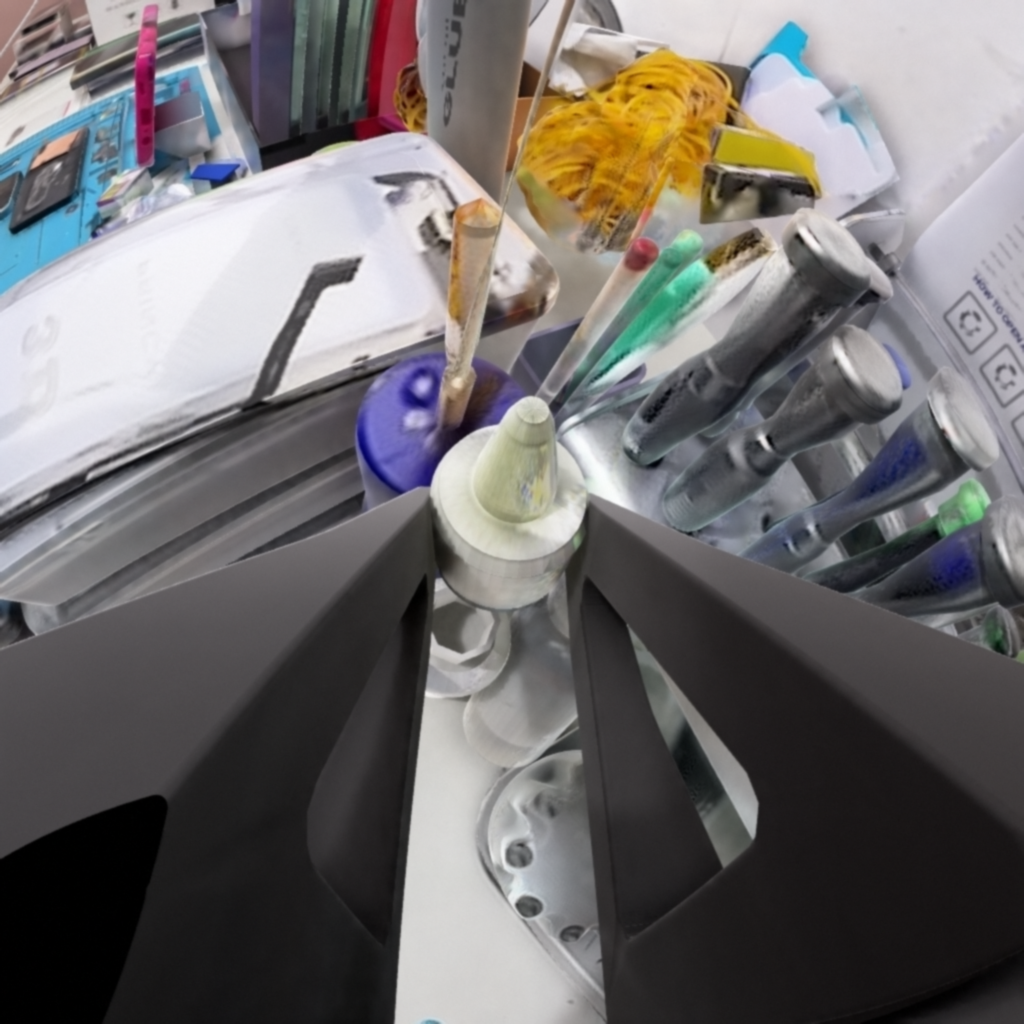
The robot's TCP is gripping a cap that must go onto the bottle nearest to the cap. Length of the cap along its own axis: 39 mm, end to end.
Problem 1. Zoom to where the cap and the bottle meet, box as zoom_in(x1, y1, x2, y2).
zoom_in(280, 370, 710, 800)
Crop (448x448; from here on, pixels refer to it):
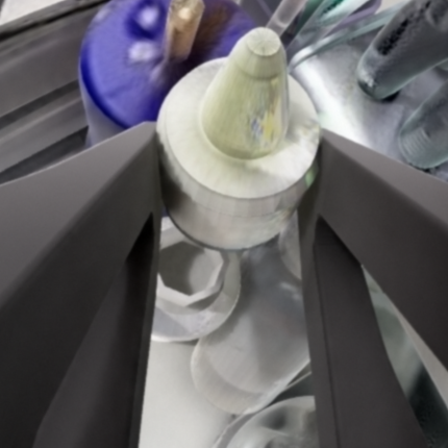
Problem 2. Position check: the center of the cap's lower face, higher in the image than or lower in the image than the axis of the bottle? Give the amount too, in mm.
Higher, 8.2 mm
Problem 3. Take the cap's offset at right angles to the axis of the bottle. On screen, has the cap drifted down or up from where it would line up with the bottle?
Up
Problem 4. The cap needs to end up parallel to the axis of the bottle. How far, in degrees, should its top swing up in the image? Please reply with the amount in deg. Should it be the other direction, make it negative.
-7
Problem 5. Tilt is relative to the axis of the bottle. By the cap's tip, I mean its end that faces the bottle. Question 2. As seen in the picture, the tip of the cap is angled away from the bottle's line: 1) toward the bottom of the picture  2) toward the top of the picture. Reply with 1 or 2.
1
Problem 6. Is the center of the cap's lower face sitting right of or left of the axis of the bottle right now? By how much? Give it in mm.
Right, 3.4 mm
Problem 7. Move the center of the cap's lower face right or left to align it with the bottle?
Left
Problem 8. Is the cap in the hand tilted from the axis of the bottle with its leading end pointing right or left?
Right
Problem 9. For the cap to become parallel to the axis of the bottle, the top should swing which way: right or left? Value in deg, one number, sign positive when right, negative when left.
+5
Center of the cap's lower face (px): (227, 186)
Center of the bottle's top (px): (188, 261)
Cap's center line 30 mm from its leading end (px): (246, 86)
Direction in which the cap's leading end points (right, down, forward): [-0.09, 0.44, 0.89]
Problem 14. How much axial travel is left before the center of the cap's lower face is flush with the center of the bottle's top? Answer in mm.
Hard to tell from nearly end-on: about 24 to 37 mm. A side view would settle it.
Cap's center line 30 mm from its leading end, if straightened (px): (269, 115)
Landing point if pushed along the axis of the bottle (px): (204, 225)
